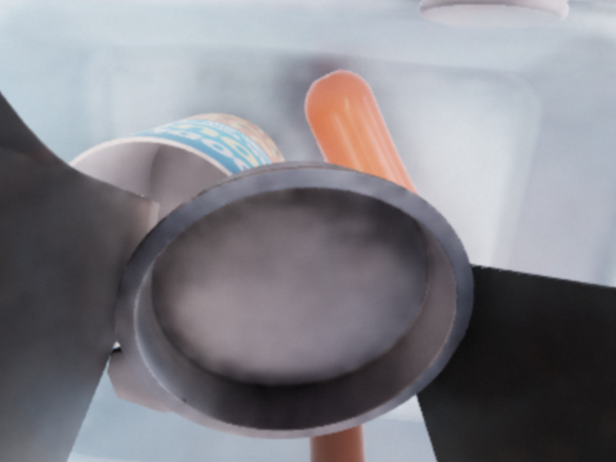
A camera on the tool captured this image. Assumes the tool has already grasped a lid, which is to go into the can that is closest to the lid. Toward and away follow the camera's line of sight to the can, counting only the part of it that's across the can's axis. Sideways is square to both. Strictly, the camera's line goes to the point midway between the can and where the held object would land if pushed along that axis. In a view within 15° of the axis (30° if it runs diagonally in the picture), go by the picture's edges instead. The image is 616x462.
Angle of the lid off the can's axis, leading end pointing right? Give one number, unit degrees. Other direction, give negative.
-13.0

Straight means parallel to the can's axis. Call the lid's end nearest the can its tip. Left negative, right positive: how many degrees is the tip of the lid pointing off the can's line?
-13.0°

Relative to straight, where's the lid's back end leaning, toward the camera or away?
It's leaning away from the camera.

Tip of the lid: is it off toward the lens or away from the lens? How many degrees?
Toward the lens, 8.0°

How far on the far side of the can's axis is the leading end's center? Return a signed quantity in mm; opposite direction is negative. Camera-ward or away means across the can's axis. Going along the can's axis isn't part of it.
-19.4

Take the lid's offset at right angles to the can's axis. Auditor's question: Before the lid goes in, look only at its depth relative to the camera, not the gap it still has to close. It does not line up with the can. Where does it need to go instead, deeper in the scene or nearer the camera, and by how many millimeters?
Deeper in the scene, 19.4 mm

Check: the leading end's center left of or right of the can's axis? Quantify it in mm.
Right, 32.8 mm

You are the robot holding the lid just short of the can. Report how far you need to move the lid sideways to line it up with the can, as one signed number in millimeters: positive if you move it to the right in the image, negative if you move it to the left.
-32.8 mm
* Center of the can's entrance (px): (153, 254)
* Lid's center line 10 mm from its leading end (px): (298, 324)
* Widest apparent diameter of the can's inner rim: 231 px
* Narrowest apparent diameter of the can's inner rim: 203 px
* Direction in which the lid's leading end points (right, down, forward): [-0.08, -0.49, 0.87]
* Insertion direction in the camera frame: [0.05, -0.28, 0.96]
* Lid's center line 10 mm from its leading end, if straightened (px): (291, 314)
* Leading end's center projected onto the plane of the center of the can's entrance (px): (297, 252)
